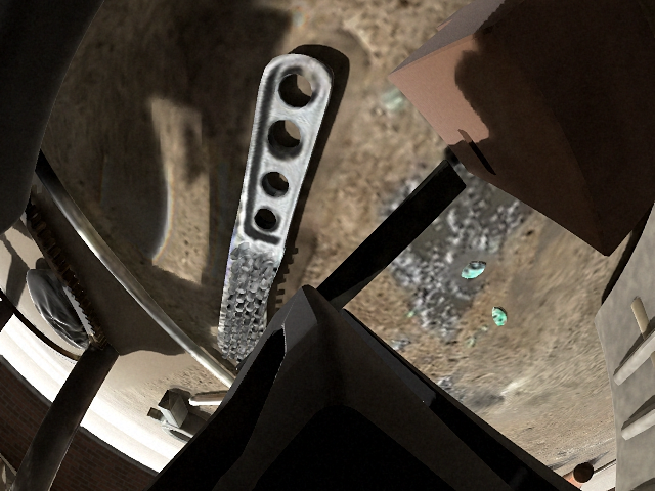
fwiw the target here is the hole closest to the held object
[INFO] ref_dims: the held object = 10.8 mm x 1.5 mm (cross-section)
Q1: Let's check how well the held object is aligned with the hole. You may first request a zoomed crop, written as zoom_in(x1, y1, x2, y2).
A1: zoom_in(290, 90, 510, 310)
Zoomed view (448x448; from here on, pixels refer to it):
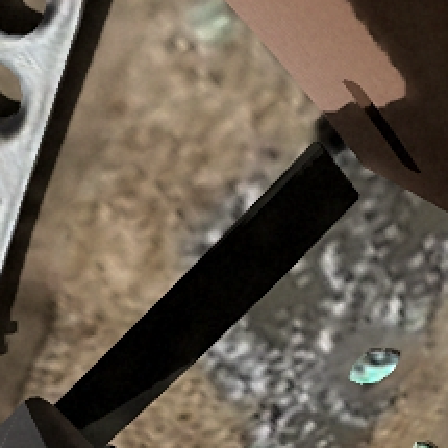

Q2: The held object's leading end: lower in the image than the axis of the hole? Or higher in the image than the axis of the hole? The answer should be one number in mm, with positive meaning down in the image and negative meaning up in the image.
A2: 0

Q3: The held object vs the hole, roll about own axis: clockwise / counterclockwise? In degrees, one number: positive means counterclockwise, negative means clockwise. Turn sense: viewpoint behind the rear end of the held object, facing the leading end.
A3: -16

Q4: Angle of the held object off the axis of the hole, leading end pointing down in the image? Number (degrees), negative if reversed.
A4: -3

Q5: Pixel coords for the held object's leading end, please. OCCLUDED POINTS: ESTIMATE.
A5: (339, 168)

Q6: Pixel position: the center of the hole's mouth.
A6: (383, 127)

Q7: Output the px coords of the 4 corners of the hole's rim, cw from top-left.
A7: (339, 78), (357, 82), (423, 176), (404, 166)

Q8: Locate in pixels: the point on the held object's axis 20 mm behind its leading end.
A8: (223, 287)

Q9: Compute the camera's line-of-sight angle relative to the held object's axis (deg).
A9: 80

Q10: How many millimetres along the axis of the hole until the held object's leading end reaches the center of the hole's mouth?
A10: 8 mm

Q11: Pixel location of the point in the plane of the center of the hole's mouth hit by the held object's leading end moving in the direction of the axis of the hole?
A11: (383, 127)

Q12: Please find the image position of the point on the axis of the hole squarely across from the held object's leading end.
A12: (339, 168)

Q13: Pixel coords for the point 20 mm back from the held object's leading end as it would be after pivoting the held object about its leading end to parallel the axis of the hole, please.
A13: (217, 280)
